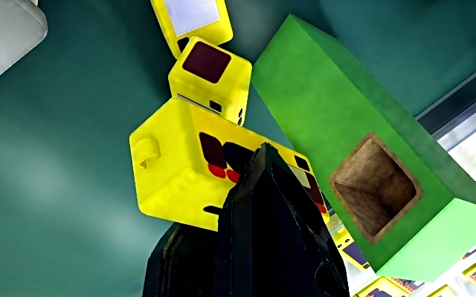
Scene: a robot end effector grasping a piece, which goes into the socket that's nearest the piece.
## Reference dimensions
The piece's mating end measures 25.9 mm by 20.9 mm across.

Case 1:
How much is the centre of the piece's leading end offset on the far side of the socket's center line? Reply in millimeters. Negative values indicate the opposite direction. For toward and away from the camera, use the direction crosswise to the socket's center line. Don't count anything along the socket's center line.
+11
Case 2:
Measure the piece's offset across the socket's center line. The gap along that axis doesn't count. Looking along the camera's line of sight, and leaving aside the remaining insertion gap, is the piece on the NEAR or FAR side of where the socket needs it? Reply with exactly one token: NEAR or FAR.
FAR
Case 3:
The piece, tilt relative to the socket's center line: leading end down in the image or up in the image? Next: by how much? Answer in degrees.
4° down
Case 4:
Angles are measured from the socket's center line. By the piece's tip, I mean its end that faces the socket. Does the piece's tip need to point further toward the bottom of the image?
No
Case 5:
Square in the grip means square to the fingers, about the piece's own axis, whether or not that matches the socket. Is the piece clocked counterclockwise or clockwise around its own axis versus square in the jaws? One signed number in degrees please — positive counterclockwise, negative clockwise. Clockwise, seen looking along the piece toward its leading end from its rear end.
+3
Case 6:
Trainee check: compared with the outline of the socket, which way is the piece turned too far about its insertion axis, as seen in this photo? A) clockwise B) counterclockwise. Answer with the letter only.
A
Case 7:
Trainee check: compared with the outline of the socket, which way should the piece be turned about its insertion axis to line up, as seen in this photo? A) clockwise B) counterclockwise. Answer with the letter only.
B
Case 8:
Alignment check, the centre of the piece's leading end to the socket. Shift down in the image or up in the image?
up
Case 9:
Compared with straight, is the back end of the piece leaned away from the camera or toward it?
Toward the camera
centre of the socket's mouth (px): (372, 185)
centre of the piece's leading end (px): (297, 201)
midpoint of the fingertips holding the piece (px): (236, 171)
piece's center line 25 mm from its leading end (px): (248, 184)
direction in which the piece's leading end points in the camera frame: [0.67, 0.28, 0.68]
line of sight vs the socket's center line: 38°
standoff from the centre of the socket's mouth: 21 mm
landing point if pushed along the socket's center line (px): (338, 211)
